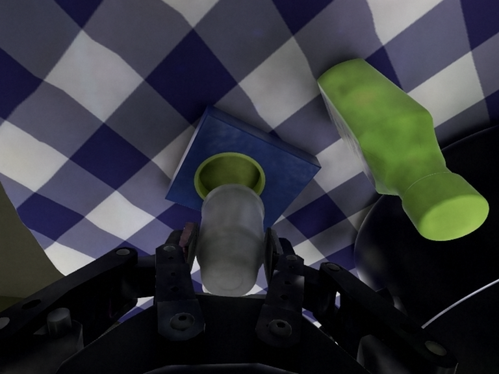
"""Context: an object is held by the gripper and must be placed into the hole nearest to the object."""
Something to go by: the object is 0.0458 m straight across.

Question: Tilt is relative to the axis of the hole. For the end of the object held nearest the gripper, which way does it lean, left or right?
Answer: left

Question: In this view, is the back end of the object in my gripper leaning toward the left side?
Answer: Yes

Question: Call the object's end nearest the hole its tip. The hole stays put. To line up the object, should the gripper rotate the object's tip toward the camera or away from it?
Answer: Rotate the tip 14.7° toward the camera.

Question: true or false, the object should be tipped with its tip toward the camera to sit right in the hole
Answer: true

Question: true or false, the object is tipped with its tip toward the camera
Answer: false

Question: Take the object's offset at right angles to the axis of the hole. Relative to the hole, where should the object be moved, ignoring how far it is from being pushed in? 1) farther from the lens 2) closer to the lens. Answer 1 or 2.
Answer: 2

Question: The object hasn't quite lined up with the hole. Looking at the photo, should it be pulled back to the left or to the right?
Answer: It should be pulled back to the left.

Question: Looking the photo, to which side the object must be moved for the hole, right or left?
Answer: Left
